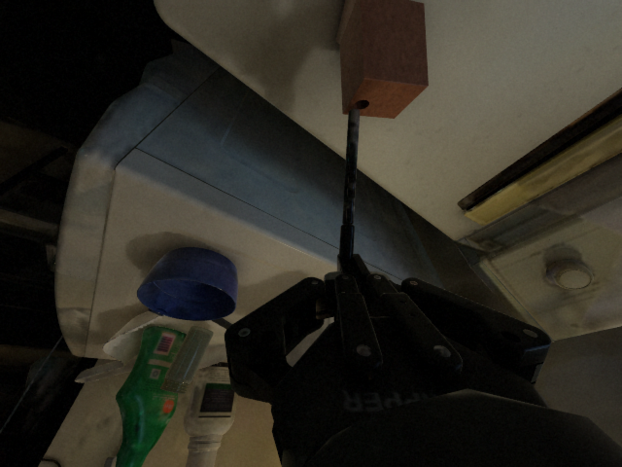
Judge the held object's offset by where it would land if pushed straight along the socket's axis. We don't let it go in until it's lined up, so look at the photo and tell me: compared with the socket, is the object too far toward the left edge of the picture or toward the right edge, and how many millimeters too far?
Toward the left edge, 5.3 mm

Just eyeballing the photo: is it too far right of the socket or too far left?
It's too far left.

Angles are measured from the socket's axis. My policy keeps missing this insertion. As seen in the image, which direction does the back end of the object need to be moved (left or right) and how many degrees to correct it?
Right, 6 degrees

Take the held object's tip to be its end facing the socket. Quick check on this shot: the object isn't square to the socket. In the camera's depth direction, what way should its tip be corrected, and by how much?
Away from the camera, 3°

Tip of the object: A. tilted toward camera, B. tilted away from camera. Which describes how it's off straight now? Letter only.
A
